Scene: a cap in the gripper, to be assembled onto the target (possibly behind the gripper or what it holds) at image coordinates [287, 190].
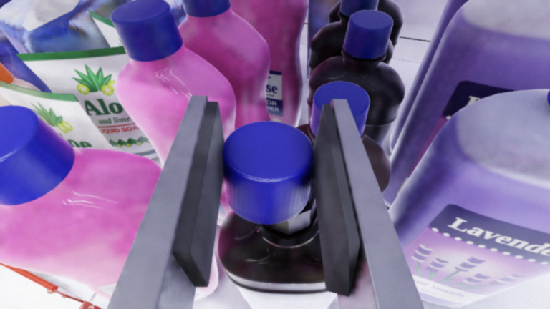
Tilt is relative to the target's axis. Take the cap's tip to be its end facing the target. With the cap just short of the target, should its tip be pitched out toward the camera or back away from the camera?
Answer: Back away from the camera
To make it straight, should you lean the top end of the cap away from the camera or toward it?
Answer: toward
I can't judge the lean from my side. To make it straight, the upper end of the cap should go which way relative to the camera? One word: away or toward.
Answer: toward
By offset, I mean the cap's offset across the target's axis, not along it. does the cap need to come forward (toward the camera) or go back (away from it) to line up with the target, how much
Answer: back, 5 mm
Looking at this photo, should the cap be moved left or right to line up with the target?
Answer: It should be moved right.
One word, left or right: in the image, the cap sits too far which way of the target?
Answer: left
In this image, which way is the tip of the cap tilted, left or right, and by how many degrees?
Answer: Left, 5 degrees
